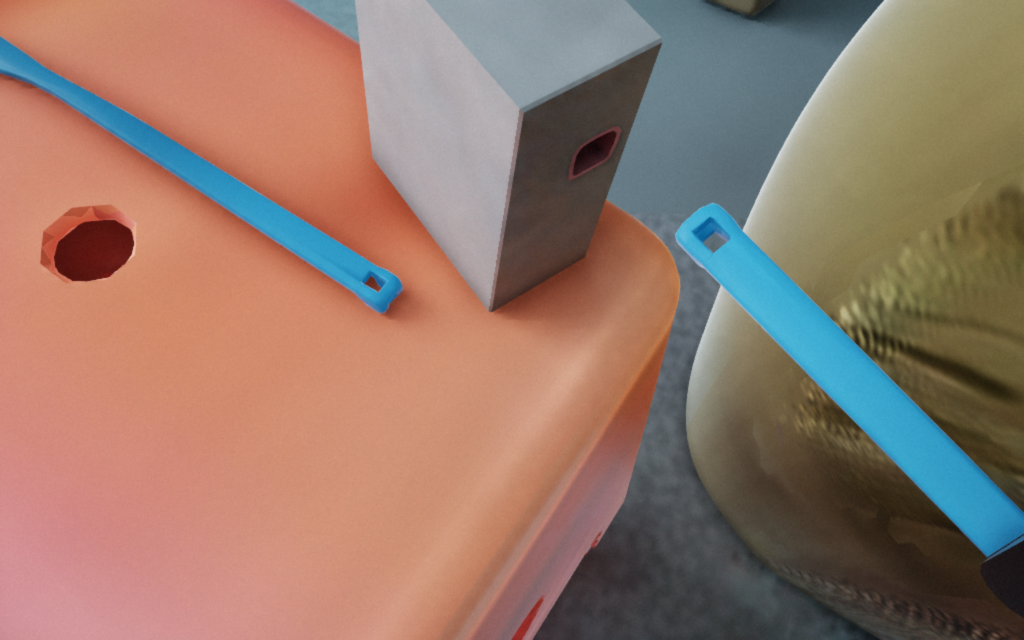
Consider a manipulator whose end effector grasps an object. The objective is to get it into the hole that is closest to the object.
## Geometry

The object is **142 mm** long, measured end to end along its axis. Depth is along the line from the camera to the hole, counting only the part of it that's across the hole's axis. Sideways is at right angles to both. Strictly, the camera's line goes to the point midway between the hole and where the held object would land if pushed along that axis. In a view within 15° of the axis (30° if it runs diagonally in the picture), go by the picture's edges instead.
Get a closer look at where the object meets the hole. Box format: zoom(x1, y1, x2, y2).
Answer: zoom(490, 0, 990, 500)
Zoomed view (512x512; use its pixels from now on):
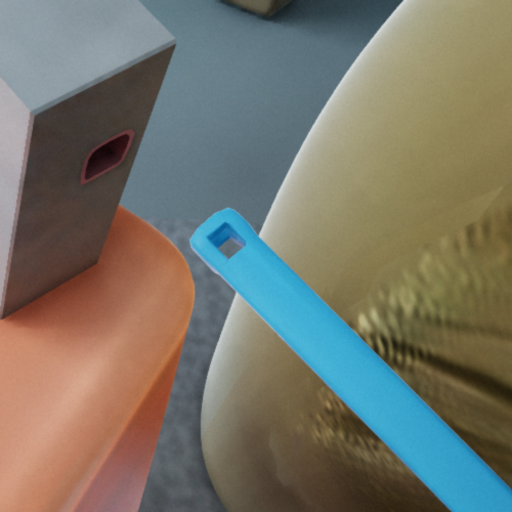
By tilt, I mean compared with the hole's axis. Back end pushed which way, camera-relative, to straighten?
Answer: Away from the camera.
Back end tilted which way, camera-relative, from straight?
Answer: Toward the camera.
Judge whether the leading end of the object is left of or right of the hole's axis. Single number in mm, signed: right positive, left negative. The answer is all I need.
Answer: +5
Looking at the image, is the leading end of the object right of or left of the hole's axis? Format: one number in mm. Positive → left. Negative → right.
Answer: -5
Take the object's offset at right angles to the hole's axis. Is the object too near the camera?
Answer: Yes
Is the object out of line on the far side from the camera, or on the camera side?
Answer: On the camera side, 11 mm.
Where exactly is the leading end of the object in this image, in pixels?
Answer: (206, 224)
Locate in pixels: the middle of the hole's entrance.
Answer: (107, 156)
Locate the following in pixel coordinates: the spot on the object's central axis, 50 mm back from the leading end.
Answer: (456, 479)
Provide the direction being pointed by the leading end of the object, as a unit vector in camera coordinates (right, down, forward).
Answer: [-0.55, -0.72, 0.42]
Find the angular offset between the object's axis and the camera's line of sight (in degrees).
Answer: 68.2°
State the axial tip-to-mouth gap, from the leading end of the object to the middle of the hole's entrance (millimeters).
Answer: 25 mm
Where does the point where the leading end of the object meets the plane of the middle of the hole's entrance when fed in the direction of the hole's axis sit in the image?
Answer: (110, 118)
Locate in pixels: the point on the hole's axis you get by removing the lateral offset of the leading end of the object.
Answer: (195, 255)
